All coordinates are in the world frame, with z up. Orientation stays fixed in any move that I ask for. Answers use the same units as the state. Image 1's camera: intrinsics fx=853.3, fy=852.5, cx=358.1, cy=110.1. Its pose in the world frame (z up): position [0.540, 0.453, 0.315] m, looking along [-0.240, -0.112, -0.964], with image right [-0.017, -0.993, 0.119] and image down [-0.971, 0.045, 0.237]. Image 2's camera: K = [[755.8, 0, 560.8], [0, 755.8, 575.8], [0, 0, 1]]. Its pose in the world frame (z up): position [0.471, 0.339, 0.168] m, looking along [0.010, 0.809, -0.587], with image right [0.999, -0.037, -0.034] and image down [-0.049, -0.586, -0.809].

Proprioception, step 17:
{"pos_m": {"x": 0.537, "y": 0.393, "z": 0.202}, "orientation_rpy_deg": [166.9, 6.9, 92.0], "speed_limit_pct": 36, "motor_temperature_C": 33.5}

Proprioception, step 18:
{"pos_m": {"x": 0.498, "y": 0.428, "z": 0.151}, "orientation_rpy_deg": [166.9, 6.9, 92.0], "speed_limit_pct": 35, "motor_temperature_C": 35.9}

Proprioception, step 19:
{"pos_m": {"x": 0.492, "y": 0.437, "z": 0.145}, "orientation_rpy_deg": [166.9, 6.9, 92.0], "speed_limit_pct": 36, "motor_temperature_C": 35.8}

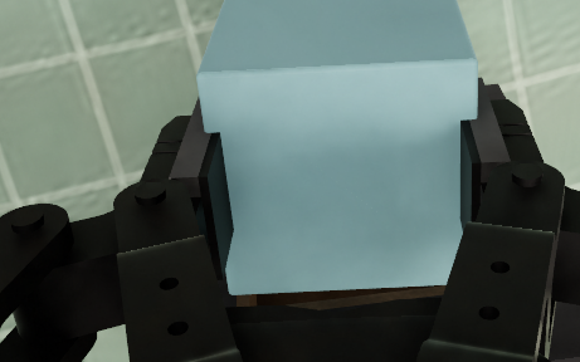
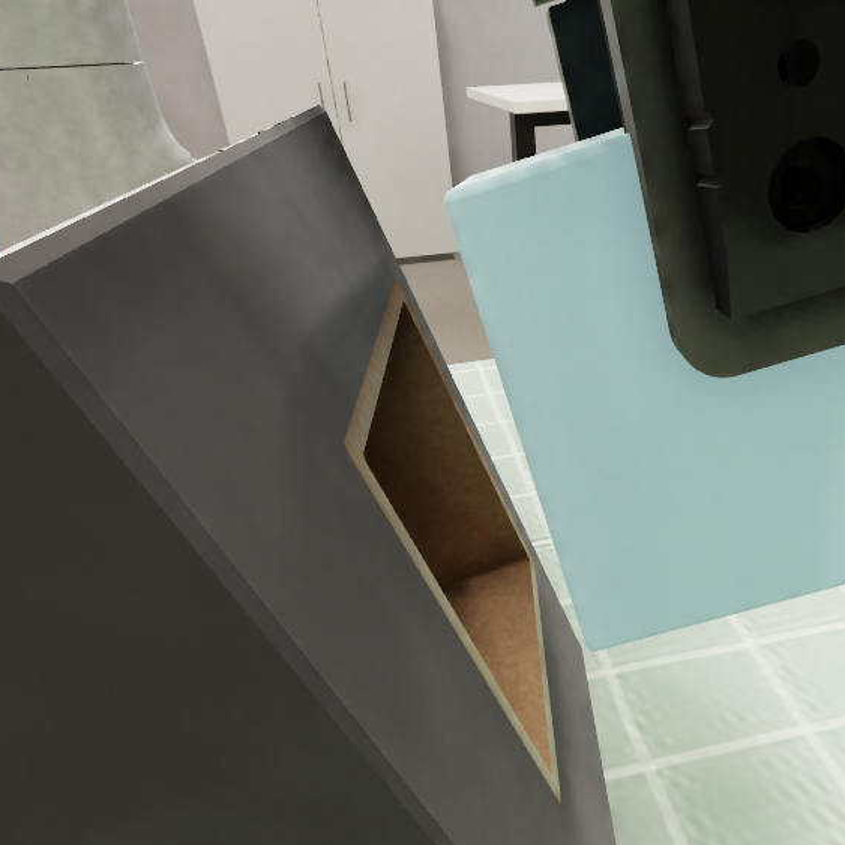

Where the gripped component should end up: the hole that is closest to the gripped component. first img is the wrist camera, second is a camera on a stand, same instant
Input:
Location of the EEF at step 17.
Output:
{"x": 0.537, "y": 0.393, "z": 0.202}

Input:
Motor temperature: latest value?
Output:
35.8 C

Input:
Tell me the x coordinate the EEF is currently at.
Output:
0.492

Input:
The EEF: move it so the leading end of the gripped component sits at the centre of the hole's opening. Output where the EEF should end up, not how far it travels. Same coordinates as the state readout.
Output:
{"x": 0.484, "y": 0.436, "z": 0.126}

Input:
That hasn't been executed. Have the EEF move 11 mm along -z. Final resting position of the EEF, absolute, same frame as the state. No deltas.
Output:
{"x": 0.492, "y": 0.437, "z": 0.134}
